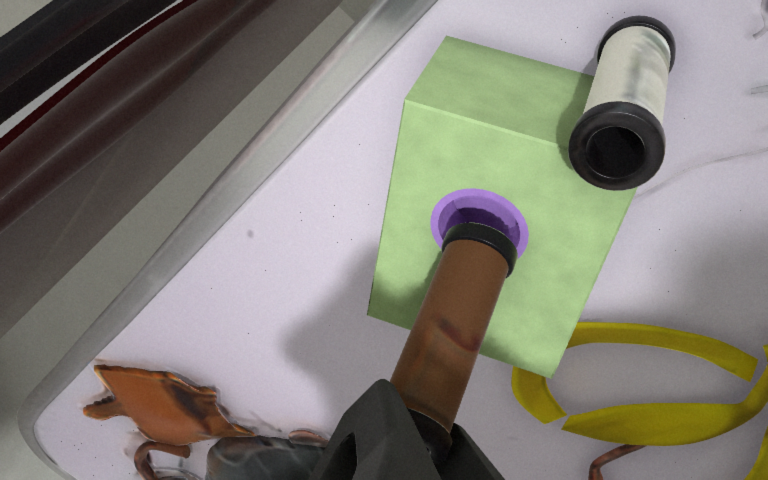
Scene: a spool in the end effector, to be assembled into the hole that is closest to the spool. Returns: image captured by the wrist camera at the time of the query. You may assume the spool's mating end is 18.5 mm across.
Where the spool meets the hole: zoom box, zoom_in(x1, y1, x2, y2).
zoom_in(350, 170, 660, 480)
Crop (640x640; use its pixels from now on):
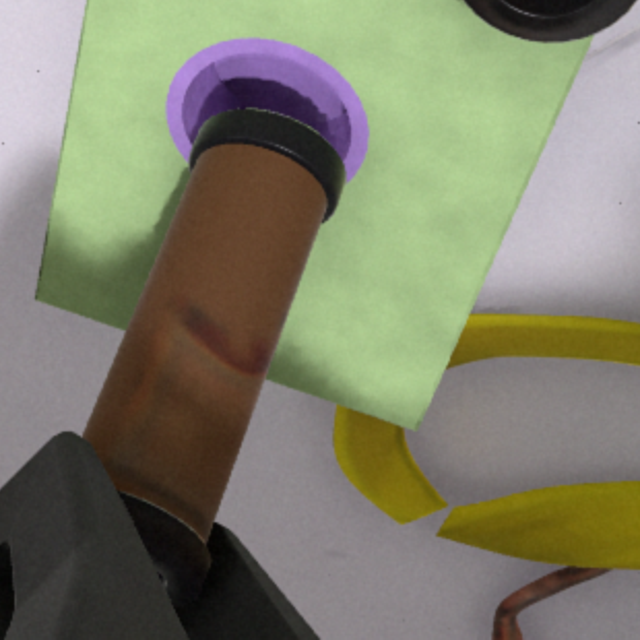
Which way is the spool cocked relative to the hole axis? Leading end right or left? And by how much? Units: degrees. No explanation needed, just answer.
Right, 1°
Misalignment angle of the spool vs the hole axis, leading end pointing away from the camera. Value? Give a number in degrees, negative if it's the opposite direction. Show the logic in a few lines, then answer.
Leading end at [272, 155]
30 mm back along its center line: [191, 365]
If it were straight, that would be at [210, 323]
The difference has a component of 55.3 px away from the camera
At about 6.33 px/mm, that's 55.3 / 6.33 = 8.7 mm
Its rear end leans asin(8.7 / 30) = 17° that way, so its leading end points towards the camera
Answer: -17
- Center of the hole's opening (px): [265, 124]
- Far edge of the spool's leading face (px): [258, 193]
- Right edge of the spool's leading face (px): [345, 183]
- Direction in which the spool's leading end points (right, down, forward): [0.37, -0.77, 0.52]
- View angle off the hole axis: 38°
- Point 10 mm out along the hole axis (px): [246, 173]
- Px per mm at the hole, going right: 8.2
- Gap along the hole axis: 5.3 mm
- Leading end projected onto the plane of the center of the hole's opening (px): [282, 129]
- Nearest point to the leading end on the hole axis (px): [255, 150]
